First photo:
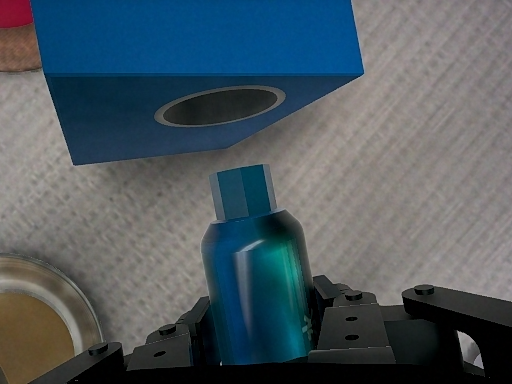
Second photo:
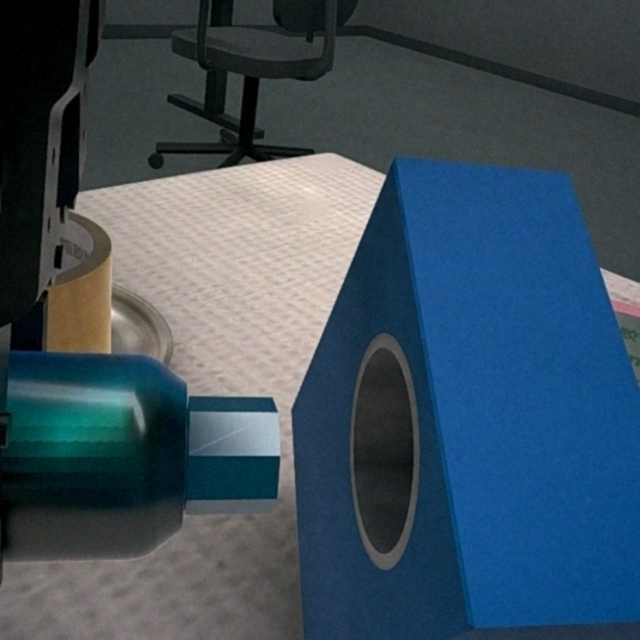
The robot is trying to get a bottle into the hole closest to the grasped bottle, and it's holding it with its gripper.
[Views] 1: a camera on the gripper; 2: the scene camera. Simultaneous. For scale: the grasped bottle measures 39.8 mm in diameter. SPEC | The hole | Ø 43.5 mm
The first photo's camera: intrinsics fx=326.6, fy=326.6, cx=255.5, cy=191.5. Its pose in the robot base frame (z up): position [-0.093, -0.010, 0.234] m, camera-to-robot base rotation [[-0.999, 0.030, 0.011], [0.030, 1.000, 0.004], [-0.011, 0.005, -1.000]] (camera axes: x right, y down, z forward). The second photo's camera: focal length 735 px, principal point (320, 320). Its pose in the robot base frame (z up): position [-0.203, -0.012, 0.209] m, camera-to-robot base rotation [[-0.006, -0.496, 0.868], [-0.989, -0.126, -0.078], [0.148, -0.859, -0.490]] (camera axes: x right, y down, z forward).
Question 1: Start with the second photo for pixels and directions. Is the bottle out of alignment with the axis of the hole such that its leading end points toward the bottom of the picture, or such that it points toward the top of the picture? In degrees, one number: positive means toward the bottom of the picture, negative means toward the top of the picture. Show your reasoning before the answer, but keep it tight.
Leading end at (271, 454)
50 mm back along its center line: (13, 454)
If it were straight, that would be at (13, 452)
The difference has a component of 2.0 px toward the bottom of the picture
At about 5.33 px/mm, that's 2.0 / 5.33 = 0.4 mm
Its back end leans asin(0.4 / 50) = 0° that way
So: 0
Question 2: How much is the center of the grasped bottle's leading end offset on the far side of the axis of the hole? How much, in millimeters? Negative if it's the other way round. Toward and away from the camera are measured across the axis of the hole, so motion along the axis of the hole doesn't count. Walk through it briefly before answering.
The second photo: leading end at (271, 454), hole at (379, 448)
The first photo: leading end at (239, 169), hole at (221, 109)
Let g be the gap along the axis, d the offset away from the second photo's camera, and s the offset downward in the second photo
s ≈ 1.5 mm
In the second photo it looks 22.1 mm out along the axis: 0.96 g + 0.29 d = 22.1
In the first photo it looks 2.4 mm across the axis (right is positive): -0.71 d + 0.7 s = 2.4
Solving: g = 23.6 mm, d = -1.9 mm
So: -1.9
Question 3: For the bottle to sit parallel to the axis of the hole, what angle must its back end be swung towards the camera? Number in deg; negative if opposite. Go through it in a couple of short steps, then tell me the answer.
If it were straight, the bottle would be seen about 81° from end-on
It's seen about 82° from end-on
Its back end leans 82 - 81 = 1° further from the camera, so its leading end points nearer to the camera
So: +1
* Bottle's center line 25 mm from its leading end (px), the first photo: (251, 234)
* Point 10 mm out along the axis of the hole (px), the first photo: (226, 135)
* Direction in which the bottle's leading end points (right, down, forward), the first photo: [-0.18, -0.98, -0.01]
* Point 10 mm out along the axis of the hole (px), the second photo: (334, 447)
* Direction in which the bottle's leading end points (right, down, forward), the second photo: [0.98, 0.04, 0.21]
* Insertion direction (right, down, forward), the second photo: [0.98, 0.05, 0.21]
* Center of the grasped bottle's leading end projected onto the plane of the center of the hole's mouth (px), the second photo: (382, 455)
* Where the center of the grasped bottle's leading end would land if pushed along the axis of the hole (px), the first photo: (227, 108)
